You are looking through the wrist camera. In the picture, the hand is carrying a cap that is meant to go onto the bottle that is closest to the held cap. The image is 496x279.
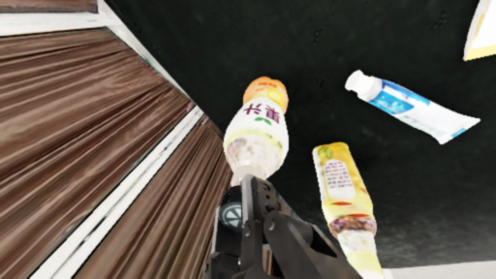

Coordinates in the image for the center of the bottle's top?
[246, 188]

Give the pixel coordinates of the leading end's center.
[243, 201]

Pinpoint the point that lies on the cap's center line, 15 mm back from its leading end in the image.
[240, 217]

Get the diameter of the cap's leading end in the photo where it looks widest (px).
41 px

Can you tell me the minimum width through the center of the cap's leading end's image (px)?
30 px

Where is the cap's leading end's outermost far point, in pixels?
[240, 215]

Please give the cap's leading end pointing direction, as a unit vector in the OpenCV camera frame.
[0.14, -0.45, 0.88]

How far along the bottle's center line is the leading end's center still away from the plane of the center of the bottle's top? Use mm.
11 mm

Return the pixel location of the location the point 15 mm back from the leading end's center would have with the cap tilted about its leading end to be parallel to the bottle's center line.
[239, 219]

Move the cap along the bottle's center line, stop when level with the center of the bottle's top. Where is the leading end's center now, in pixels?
[246, 190]

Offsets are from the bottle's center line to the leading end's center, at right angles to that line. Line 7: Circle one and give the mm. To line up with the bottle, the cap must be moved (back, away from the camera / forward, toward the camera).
Forward, toward the camera, 2 mm

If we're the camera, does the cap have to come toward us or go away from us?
toward us

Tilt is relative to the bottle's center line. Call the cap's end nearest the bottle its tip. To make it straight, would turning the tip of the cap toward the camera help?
Yes

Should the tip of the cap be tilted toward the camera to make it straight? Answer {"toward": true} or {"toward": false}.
{"toward": true}

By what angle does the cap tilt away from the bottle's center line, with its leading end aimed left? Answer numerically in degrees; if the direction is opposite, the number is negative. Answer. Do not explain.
0
